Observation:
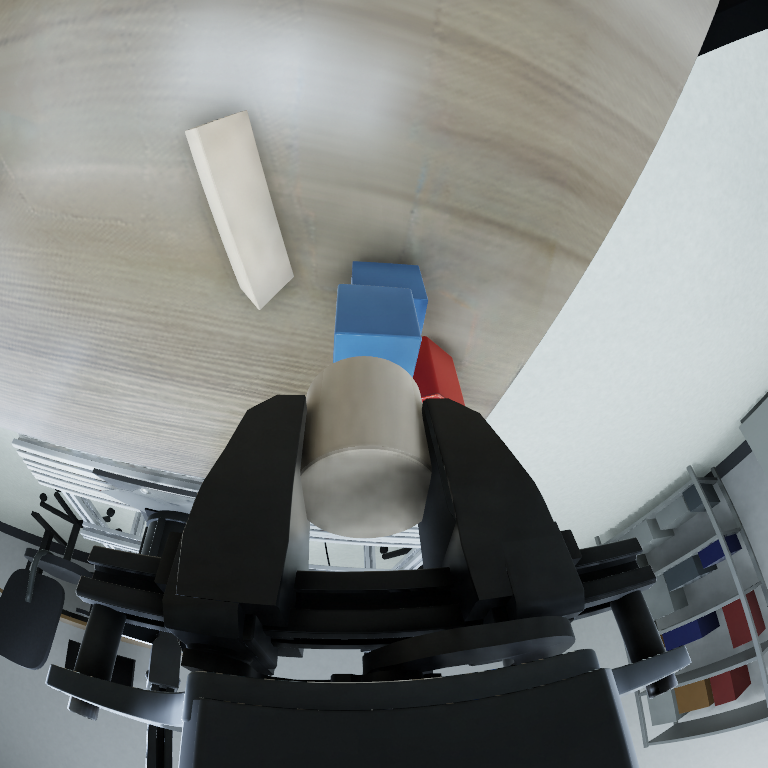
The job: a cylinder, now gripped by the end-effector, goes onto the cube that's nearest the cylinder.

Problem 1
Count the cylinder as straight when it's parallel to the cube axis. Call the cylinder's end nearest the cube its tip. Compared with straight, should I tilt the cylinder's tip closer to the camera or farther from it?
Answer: Closer to the camera.
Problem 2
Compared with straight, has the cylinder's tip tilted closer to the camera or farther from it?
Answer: Farther from the camera.
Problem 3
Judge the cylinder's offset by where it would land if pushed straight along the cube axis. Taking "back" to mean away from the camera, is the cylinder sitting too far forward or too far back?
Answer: too far forward
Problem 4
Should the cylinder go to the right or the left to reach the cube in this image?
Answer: The right
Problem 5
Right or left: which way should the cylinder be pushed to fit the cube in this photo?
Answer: It should be pushed to the right.
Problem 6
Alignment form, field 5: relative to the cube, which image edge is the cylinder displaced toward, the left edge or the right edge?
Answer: Left edge
